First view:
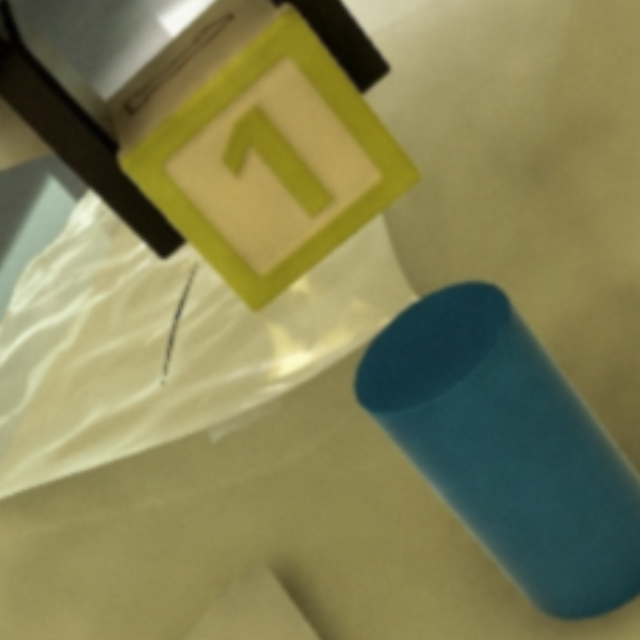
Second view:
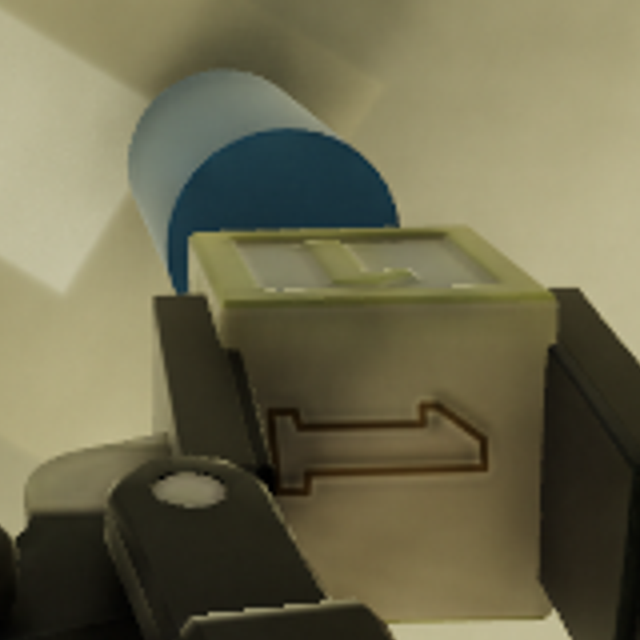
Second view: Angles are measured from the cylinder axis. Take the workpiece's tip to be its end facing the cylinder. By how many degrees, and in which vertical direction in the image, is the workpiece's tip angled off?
1.6° down
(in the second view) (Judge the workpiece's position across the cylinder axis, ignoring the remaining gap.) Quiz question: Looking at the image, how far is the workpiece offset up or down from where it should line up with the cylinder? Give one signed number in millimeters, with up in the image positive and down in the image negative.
-6 mm
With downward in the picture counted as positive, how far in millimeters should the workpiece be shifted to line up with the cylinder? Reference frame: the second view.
-6 mm
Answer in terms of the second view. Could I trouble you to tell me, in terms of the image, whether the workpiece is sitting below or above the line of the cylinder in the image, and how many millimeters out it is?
Below, 6 mm
